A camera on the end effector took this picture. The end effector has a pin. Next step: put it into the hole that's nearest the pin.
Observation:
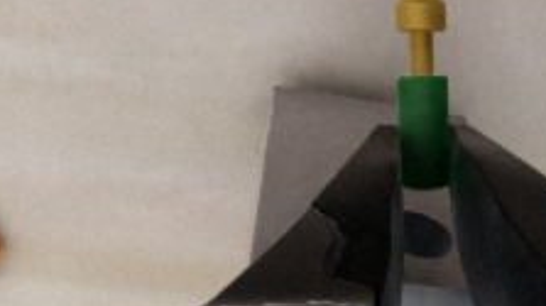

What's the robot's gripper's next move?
Tilt the pin's back end 17° right and 14° towards the camera, pivoting on its leading end. Shift the pin 2.5 mm away from the camera. Then push it straight in.
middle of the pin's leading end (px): (424, 184)
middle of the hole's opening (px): (417, 233)
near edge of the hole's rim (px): (412, 255)
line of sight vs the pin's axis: 76°
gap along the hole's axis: 11.7 mm
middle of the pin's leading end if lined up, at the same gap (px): (432, 179)
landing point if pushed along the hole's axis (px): (409, 238)
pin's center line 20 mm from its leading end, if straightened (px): (452, 84)
